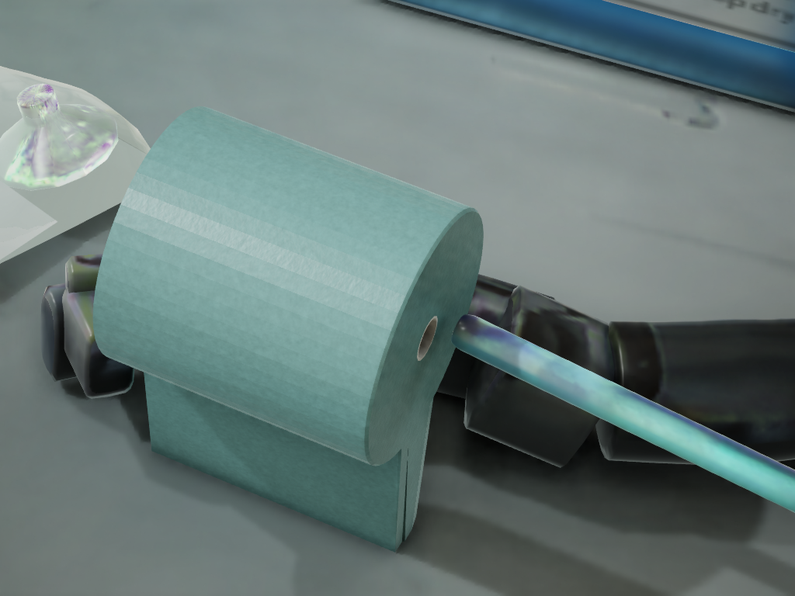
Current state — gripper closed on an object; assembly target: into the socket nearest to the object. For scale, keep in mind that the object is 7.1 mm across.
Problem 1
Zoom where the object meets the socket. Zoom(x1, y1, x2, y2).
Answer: zoom(380, 210, 640, 470)
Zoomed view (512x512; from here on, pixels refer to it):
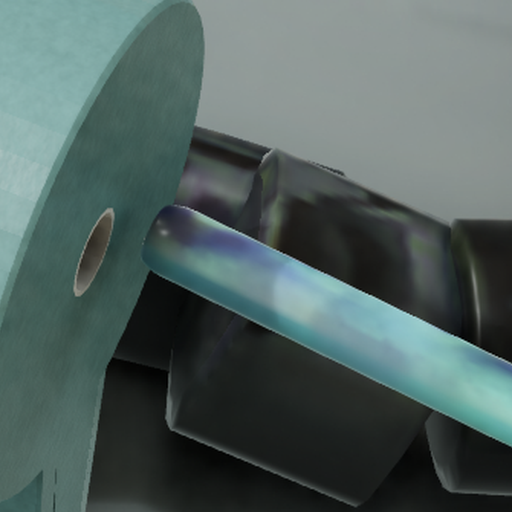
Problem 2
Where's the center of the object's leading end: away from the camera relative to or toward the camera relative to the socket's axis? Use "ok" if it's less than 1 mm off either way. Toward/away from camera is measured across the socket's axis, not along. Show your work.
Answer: Leading end at (152, 231), socket at (94, 252)
Gap along the axis ≈ 3.1 mm
Pushed straight in, it lands at (124, 220)
Its miss has a component of 16.2 px away from the camera
Scale that way ≈ 2.36 px/mm
Offset = 16.2 / 2.36 = 6.9 mm
So: away
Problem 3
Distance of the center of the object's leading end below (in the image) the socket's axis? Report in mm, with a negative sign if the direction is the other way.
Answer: -3.9
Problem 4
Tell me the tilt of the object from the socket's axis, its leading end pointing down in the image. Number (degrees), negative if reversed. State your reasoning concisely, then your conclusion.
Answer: Leading end at (152, 231)
30 mm back along its center line: (429, 365)
If it were straight, that would be at (437, 342)
The difference has a component of 23.9 px down in the image
At about 10.43 px/mm, that's 23.9 / 10.43 = 2.3 mm
Its back end leans asin(2.3 / 30) = 4° that way, so its leading end points up in the image
So: -4
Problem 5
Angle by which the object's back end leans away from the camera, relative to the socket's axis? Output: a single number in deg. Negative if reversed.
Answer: +2
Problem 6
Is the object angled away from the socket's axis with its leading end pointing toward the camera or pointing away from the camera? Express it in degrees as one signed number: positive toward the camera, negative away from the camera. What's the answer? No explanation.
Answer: +2
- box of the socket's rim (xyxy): [76, 212, 111, 291]
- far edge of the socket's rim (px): (103, 255)
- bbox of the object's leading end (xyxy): [136, 199, 168, 263]
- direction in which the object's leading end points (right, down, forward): [-0.88, -0.43, 0.21]
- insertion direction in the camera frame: [-0.90, -0.35, 0.24]
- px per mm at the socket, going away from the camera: 2.4
